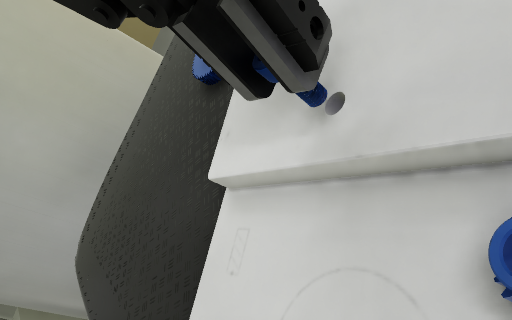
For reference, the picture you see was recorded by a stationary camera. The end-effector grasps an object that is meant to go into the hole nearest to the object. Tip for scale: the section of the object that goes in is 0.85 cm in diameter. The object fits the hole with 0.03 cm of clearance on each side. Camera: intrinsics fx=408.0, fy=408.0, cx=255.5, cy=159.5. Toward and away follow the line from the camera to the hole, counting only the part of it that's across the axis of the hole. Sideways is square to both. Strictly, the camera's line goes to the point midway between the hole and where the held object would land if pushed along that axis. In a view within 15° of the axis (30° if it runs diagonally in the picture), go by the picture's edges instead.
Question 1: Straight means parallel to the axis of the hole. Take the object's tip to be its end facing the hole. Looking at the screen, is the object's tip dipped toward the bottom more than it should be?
Yes
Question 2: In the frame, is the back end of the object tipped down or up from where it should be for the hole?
up
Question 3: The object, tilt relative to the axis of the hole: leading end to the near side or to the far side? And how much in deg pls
Far side, 6°
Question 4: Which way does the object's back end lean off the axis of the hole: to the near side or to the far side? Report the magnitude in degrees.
Near side, 6°
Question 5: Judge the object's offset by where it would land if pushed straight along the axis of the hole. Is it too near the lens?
No
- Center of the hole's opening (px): [334, 103]
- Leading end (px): [318, 97]
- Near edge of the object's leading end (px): [324, 102]
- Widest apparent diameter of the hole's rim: 26 px
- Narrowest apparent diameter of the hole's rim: 16 px
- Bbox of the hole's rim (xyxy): [324, 92, 344, 115]
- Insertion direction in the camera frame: [0.75, 0.38, 0.53]
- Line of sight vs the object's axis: 49°
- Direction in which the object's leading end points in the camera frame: [0.67, 0.40, 0.63]
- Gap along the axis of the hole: 4.3 mm
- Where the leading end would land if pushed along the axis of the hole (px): [326, 103]
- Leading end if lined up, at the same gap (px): [326, 97]
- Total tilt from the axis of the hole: 7°
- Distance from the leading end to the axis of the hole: 4.3 mm
